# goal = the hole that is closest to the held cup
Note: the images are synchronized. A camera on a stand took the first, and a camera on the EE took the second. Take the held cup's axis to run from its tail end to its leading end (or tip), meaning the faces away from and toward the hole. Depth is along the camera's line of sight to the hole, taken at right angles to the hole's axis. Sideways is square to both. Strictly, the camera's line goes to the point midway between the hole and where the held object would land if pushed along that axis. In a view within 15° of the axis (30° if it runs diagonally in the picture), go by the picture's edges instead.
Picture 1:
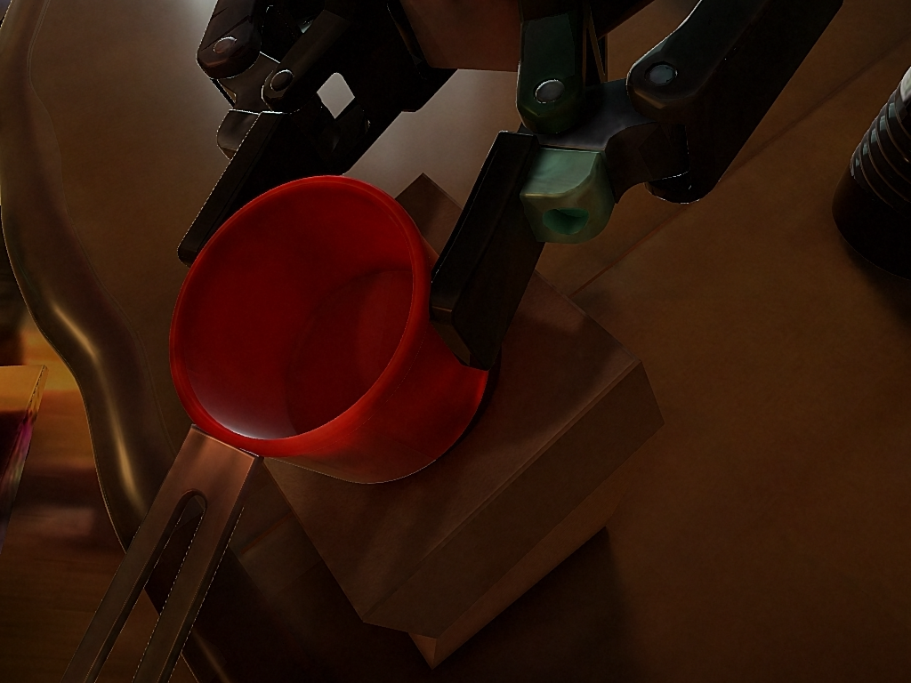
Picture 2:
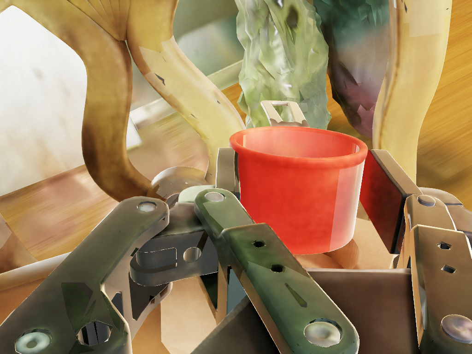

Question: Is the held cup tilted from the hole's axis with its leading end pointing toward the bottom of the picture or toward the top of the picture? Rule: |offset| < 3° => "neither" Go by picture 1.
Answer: Up
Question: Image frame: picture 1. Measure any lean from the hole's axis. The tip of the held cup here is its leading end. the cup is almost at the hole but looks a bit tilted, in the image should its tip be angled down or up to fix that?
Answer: its tip should be angled down.
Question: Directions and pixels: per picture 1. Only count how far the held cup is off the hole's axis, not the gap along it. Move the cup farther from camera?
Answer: Yes
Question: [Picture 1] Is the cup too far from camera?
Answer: No
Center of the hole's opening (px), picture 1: (392, 366)
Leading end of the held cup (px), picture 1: (382, 368)
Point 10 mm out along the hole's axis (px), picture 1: (372, 347)
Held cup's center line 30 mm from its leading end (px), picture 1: (305, 317)
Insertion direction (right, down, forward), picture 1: [0.35, 0.42, 0.84]
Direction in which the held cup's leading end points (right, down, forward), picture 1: [0.37, 0.33, 0.87]
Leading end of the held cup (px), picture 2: (290, 226)
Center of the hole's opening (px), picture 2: (294, 243)
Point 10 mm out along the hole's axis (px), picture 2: (297, 221)
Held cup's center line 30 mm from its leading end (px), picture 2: (296, 154)
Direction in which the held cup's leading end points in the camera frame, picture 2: [-0.03, 0.95, 0.32]
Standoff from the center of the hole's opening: 6 mm
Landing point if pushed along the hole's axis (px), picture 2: (289, 239)
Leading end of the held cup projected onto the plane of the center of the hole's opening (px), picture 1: (394, 379)
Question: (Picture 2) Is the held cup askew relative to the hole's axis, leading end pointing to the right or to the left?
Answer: Right
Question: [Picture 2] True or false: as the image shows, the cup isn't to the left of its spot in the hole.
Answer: False
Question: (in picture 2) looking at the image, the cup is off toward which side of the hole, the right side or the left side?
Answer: the left side
